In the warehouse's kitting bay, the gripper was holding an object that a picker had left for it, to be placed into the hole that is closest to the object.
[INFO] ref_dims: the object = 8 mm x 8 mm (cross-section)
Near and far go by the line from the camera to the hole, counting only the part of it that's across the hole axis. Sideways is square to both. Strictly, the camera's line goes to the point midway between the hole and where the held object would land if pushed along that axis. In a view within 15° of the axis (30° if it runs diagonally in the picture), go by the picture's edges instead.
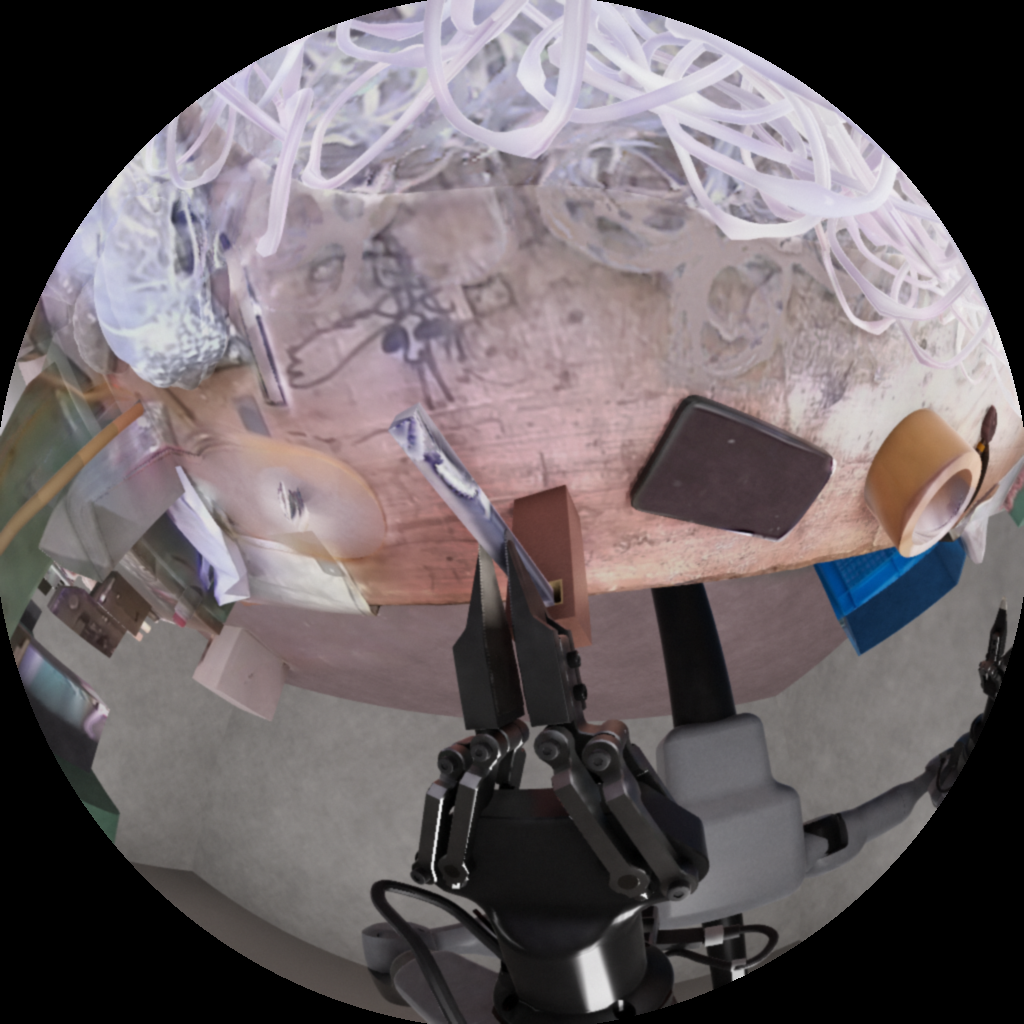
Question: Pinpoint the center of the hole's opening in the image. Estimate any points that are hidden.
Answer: (548, 593)

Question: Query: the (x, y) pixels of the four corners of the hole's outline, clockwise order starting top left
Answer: (536, 586), (560, 580), (560, 602), (536, 607)

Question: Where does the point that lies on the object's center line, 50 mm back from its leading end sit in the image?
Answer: (486, 525)

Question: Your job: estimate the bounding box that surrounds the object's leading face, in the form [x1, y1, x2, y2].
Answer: [535, 589, 554, 610]

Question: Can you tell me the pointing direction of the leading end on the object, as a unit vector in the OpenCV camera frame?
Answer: [0.44, 0.64, 0.63]

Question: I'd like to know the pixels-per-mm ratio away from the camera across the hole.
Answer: 1.8

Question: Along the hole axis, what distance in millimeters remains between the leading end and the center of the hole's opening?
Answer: 4 mm

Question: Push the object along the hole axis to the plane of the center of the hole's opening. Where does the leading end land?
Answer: (548, 604)

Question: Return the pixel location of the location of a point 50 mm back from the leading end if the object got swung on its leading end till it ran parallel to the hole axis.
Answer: (492, 519)

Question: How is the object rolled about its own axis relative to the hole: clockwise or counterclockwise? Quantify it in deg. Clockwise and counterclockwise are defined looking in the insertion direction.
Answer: Counterclockwise, 2.9°

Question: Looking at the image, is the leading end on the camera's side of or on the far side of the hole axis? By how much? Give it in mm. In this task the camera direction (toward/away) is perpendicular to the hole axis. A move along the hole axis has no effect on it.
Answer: Camera's side, 5 mm

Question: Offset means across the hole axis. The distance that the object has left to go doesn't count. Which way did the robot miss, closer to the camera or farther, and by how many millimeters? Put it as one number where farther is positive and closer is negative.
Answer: -5 mm

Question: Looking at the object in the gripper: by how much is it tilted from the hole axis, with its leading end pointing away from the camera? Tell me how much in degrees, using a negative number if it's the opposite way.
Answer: +1.6

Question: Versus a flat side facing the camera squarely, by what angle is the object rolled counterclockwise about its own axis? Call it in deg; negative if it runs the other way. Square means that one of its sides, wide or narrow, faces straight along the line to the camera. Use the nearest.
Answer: -28.3

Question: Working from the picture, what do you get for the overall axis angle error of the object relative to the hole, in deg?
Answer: 3.4°

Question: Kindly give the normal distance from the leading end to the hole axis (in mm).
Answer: 6 mm
